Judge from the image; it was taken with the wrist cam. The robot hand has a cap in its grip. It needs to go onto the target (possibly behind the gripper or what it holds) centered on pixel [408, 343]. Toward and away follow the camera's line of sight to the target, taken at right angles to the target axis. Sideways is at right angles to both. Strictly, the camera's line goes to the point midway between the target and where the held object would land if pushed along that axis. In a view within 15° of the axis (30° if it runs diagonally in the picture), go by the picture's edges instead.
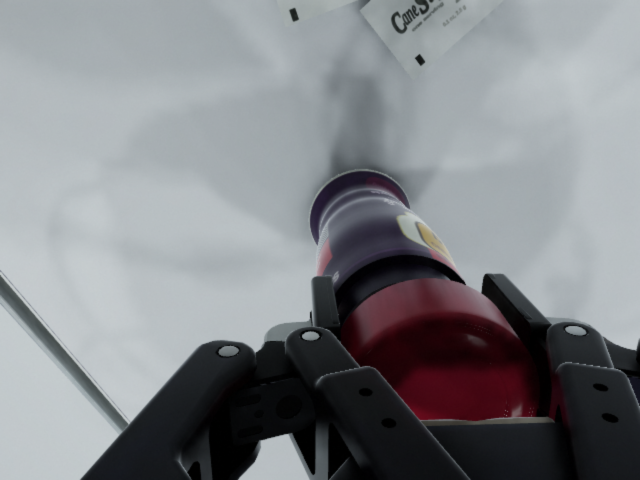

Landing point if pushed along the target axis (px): (413, 339)
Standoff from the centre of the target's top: 11 mm
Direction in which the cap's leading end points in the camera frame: [-0.03, -0.32, 0.95]
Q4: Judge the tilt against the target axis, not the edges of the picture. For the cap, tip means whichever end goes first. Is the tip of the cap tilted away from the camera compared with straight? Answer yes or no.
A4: yes
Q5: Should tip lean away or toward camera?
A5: toward
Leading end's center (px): (422, 361)
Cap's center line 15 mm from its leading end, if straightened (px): (436, 396)
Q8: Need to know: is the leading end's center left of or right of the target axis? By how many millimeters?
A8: 2 mm right
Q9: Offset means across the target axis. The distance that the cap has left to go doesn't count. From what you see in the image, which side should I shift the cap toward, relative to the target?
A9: The left
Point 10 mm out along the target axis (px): (415, 363)
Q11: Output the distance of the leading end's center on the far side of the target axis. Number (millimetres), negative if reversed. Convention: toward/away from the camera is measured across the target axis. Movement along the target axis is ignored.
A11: -1
